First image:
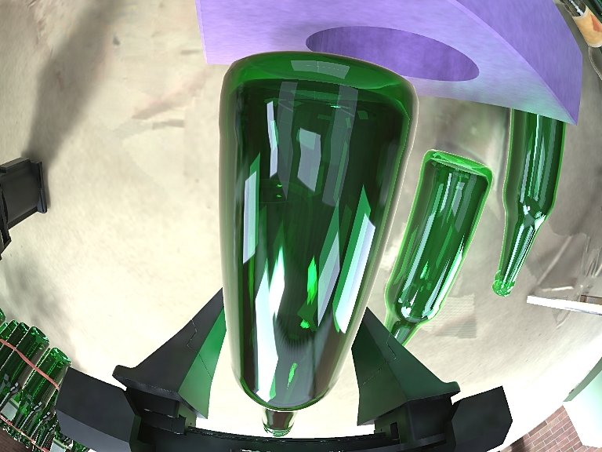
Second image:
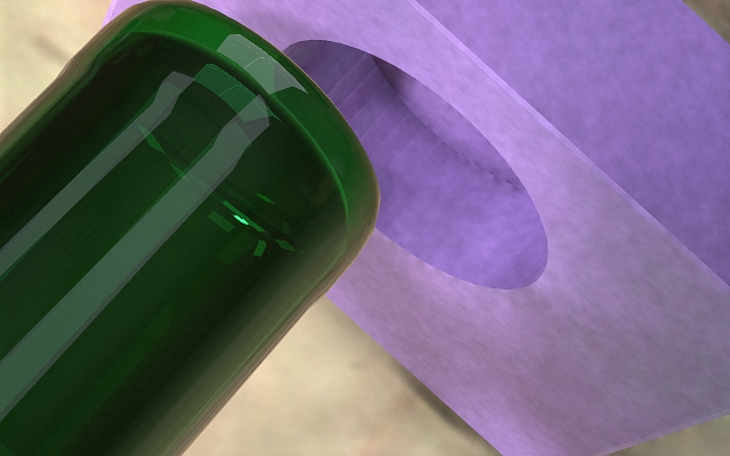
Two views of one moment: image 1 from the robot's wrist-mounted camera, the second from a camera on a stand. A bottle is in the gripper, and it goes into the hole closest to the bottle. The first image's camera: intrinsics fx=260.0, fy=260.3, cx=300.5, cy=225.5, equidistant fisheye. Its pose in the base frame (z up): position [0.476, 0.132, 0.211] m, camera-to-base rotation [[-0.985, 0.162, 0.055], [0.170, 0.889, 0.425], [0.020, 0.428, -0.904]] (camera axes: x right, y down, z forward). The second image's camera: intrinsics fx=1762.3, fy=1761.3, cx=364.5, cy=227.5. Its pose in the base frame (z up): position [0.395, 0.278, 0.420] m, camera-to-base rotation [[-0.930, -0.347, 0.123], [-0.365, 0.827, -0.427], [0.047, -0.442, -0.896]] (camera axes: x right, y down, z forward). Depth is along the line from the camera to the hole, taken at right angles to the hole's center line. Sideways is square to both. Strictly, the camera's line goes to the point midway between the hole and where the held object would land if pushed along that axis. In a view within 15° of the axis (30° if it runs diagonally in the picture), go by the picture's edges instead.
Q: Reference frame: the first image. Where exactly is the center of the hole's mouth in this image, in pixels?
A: (392, 57)
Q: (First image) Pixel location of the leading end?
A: (323, 69)
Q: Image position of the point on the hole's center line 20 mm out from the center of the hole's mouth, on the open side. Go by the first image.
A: (386, 104)
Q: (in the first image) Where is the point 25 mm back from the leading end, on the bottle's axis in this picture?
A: (314, 139)
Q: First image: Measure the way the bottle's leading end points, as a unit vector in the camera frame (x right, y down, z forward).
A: [0.11, -0.90, -0.43]
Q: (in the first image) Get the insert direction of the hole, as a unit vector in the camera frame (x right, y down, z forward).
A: [0.11, -0.90, -0.42]
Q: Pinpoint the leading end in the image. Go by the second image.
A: (262, 109)
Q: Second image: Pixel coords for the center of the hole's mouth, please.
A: (406, 169)
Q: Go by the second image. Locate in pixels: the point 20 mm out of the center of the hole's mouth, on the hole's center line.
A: (345, 239)
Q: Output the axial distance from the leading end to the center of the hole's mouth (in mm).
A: 12.2
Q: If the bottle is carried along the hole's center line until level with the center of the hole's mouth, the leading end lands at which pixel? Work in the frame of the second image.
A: (301, 68)
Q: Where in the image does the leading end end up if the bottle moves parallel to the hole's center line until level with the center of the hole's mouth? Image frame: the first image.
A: (327, 36)
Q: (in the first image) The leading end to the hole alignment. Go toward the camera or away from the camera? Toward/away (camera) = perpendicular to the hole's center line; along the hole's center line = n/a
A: away
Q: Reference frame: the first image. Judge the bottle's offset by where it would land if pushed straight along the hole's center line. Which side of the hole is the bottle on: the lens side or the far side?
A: the lens side
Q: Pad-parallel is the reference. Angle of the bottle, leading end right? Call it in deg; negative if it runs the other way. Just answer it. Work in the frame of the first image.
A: -1
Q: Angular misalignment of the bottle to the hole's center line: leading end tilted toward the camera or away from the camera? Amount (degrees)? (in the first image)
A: 0°
